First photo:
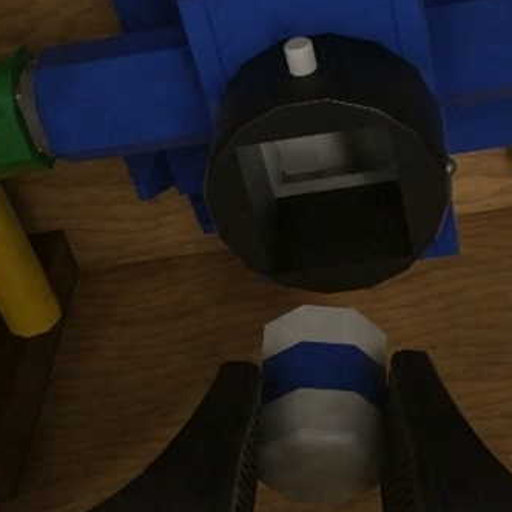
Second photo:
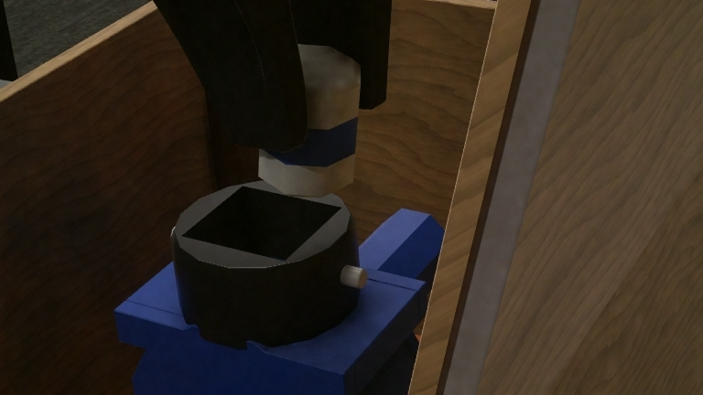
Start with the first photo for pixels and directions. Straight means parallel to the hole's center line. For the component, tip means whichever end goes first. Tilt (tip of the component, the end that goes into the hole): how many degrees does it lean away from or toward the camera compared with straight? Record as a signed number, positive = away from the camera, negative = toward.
-9°
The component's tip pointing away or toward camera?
toward
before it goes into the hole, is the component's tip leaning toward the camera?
yes
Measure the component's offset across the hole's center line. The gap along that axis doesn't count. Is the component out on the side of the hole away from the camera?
Yes
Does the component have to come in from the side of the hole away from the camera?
Yes
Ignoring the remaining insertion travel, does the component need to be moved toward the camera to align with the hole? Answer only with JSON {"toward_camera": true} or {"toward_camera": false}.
{"toward_camera": true}
